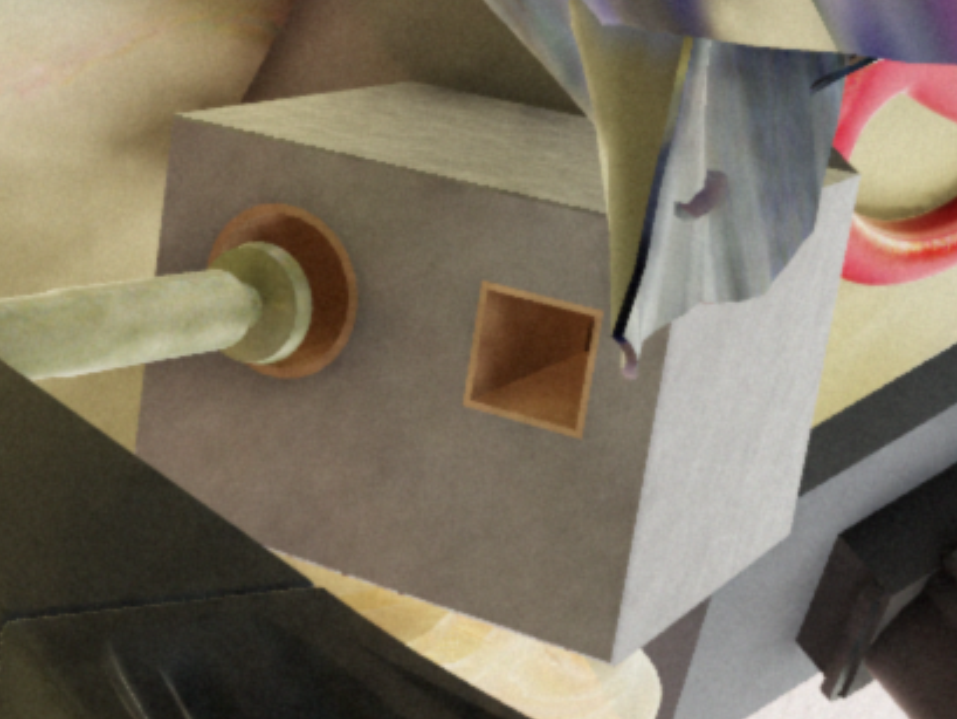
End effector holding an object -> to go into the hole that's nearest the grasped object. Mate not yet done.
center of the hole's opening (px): (280, 291)
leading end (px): (270, 301)
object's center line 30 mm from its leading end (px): (64, 332)
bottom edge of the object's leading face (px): (284, 357)
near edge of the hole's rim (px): (345, 272)
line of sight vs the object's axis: 32°
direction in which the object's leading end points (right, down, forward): [0.53, -0.09, 0.84]
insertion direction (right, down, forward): [0.52, -0.15, 0.84]
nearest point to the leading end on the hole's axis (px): (249, 300)
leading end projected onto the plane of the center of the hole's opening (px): (300, 292)
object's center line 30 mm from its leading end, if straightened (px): (69, 359)

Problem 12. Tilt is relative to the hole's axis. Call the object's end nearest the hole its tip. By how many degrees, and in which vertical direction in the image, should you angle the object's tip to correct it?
4° up

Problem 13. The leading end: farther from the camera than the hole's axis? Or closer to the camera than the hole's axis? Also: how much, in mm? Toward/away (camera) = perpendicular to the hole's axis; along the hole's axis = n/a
closer, 2 mm

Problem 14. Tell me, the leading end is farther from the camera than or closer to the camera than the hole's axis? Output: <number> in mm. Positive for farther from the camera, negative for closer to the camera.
-2
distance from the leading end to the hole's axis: 2 mm
